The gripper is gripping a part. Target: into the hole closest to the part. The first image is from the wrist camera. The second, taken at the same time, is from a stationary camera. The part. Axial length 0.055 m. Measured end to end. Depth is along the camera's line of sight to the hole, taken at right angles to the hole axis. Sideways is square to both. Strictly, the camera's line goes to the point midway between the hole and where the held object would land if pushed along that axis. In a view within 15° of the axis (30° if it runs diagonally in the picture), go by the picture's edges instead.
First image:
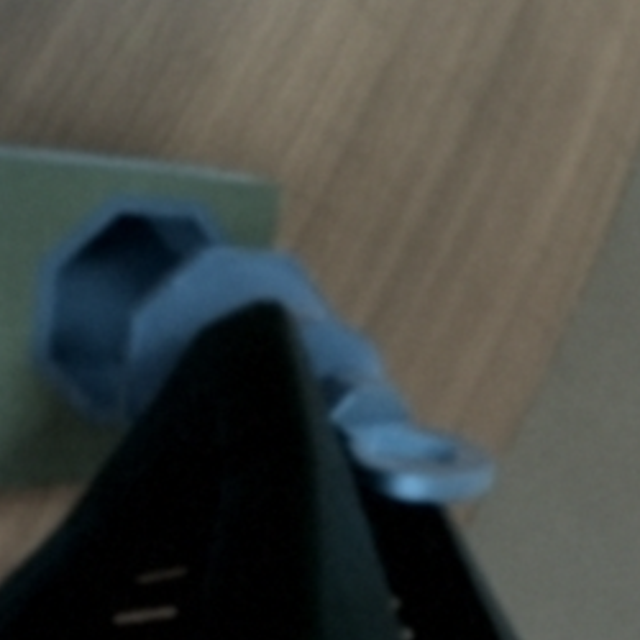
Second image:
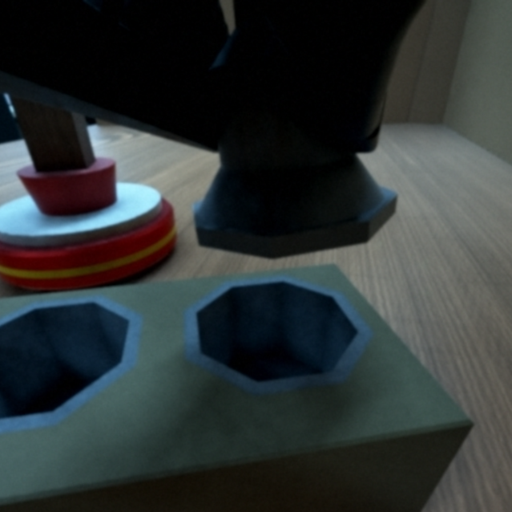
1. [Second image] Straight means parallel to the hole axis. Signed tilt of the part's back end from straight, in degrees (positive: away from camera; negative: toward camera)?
+2°
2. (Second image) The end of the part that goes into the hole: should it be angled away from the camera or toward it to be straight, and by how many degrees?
Away from the camera, 2°
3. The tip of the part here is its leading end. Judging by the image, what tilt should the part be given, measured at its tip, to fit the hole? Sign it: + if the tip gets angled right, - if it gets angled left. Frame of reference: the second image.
-5°
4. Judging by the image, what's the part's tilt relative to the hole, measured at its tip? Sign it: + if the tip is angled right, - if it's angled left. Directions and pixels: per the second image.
5°
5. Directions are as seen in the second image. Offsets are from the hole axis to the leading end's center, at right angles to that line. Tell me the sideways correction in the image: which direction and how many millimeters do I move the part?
Left, 2.2 mm
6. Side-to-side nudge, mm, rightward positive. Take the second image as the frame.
-2.2 mm
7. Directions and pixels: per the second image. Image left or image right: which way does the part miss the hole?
Image right
